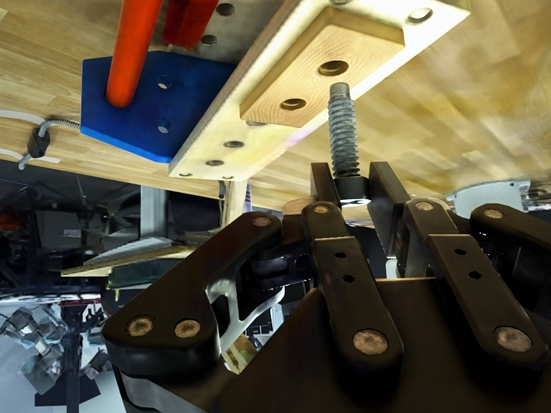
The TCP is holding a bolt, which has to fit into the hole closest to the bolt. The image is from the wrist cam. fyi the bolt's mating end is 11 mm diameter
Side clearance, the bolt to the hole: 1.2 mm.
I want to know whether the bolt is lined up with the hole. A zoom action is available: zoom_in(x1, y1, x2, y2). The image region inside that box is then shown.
zoom_in(240, 10, 450, 220)
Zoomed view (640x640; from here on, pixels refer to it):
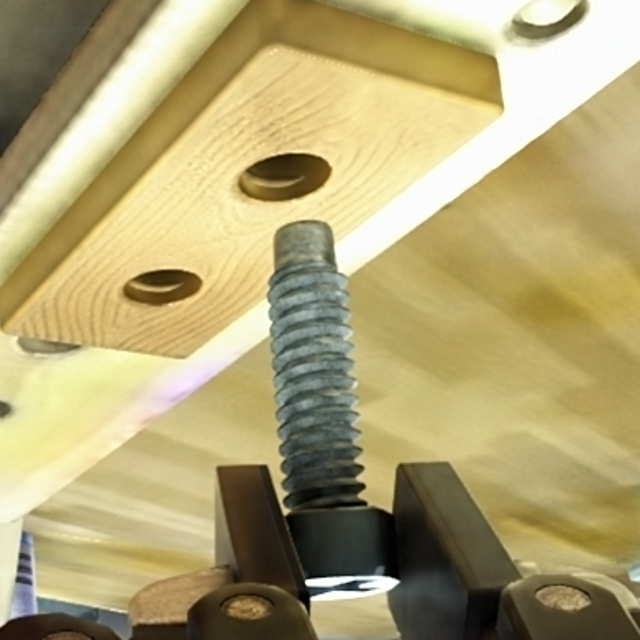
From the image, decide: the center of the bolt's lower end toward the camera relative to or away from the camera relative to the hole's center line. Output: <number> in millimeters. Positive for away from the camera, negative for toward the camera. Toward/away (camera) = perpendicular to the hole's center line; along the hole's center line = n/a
-5.5
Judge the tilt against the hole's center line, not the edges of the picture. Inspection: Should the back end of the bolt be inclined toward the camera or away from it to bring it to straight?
The back end should be inclined 4° toward the camera.
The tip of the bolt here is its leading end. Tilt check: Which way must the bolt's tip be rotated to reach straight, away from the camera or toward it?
The tip must be rotated 4° away from the camera.
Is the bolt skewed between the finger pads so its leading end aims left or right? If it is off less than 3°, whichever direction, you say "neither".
neither
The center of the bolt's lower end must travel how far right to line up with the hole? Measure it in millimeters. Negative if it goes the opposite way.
-1.6
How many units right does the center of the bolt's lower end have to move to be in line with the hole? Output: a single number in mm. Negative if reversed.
-1.6
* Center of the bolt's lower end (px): (302, 230)
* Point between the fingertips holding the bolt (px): (328, 531)
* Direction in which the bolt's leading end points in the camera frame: [-0.06, -0.99, 0.15]
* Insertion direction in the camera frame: [-0.07, -0.97, 0.22]
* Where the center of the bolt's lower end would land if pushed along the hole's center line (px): (294, 157)
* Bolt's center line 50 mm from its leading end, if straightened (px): (342, 576)
